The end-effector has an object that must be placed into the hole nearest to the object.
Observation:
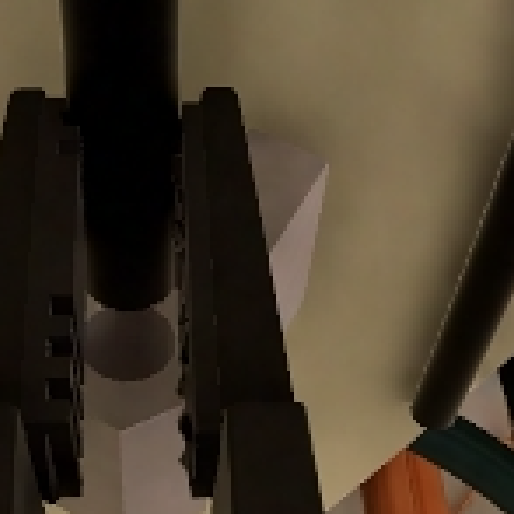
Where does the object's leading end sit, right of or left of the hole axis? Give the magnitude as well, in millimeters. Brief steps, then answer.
Leading end at [129, 274], hole at [127, 341]
Gap along the axis ≈ 19.5 mm
Pushed straight in, it lands at [132, 365]
Its miss has a component of 3.7 px right
Scale that way ≈ 7.25 px/mm
Offset = 3.7 / 7.25 = 0.5 mm
Final answer: Right, 0.5 mm
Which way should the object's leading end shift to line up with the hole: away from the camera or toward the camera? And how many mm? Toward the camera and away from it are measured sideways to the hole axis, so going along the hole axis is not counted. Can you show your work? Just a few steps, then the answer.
Leading end at [129, 274], hole at [127, 341]
Gap along the axis ≈ 19.5 mm
Pushed straight in, it lands at [132, 365]
Its miss has a component of 24.6 px toward the camera
Scale that way ≈ 5.95 px/mm
Offset = 24.6 / 5.95 = 4.1 mm
Final answer: Away, 4.1 mm
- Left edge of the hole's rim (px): [78, 342]
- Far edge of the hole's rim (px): [126, 302]
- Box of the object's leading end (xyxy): [82, 240, 176, 311]
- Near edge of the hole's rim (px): [128, 382]
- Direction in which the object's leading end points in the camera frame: [0.00, 0.65, 0.76]
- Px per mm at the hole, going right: 7.2
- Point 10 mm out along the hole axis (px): [126, 296]
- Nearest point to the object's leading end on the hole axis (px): [124, 249]
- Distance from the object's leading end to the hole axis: 4.2 mm
